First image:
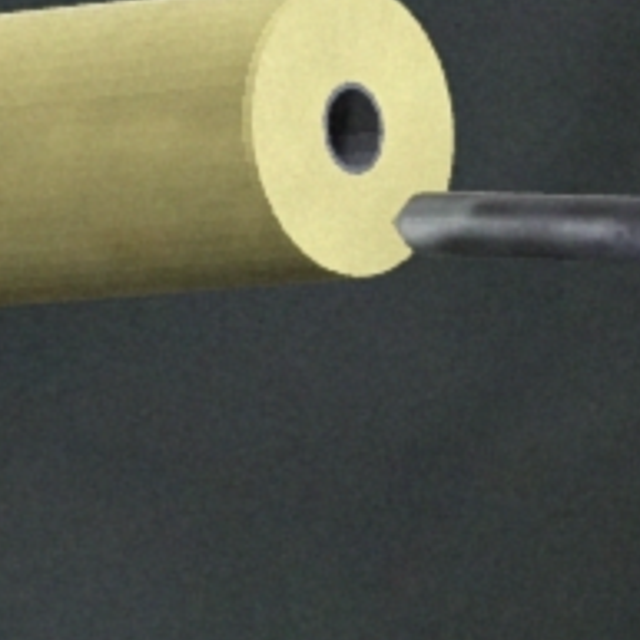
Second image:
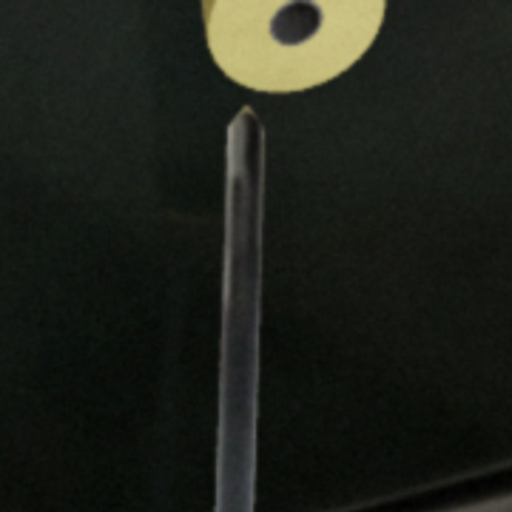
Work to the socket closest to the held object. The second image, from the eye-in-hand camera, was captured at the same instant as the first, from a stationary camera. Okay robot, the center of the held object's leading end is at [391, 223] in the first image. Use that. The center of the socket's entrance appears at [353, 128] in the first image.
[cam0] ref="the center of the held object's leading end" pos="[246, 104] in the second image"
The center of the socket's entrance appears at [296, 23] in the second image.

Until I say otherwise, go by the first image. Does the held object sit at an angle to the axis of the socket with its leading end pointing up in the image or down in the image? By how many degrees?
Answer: 4 degrees up

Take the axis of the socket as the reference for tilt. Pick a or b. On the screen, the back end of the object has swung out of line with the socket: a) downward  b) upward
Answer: a

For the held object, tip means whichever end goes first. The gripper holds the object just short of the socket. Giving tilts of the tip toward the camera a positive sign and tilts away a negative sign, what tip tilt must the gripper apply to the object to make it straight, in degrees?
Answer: +9°

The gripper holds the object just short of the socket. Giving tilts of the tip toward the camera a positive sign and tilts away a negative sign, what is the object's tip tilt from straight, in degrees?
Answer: -9°

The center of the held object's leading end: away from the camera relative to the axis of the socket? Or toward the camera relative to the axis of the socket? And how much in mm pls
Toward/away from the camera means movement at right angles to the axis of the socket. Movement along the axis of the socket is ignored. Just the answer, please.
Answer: 3 mm toward

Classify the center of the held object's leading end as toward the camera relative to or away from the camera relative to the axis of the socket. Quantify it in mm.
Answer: 3 mm toward

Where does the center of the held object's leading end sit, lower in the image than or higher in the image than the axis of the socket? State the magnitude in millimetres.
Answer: 6 mm lower

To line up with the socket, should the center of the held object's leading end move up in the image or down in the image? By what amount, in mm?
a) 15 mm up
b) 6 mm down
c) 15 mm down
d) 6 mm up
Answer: d
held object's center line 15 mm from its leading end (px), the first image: [560, 225]
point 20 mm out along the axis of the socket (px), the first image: [612, 104]
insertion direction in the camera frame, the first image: [-0.67, 0.05, 0.74]
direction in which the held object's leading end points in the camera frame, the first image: [-0.56, -0.02, 0.83]
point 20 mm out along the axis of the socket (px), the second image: [324, 215]
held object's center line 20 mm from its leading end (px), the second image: [242, 291]
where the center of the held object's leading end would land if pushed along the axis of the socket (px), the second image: [239, 57]
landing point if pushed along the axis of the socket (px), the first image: [327, 228]

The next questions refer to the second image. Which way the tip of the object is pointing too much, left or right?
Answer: It points too much to the right.

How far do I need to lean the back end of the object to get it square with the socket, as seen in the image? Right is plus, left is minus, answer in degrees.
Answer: 9°

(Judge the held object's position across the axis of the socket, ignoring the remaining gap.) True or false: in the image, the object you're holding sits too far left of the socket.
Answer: True

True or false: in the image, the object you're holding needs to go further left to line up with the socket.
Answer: False
